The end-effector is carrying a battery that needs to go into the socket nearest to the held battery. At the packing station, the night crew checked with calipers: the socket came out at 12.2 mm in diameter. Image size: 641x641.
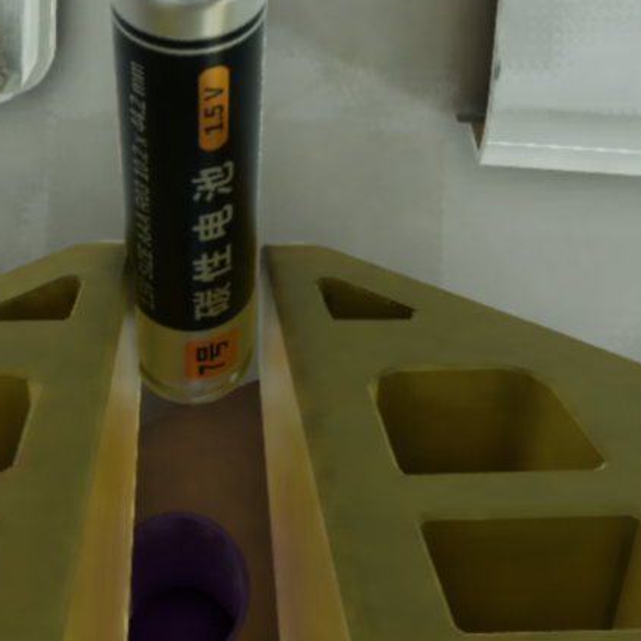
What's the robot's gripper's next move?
Shift the battery 2 mm to the left and 8 mm nearer to the camera. Then push it straight in.

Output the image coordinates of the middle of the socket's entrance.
(177, 587)

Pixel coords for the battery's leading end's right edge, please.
(251, 354)

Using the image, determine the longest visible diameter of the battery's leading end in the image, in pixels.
117

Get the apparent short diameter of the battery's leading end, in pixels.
108

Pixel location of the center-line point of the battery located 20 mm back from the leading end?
(190, 202)

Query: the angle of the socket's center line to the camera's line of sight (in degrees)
22.2

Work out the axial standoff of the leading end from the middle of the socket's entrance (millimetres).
25

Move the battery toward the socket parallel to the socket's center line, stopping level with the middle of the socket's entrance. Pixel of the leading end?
(196, 500)

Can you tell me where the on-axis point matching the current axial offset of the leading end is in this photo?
(169, 448)
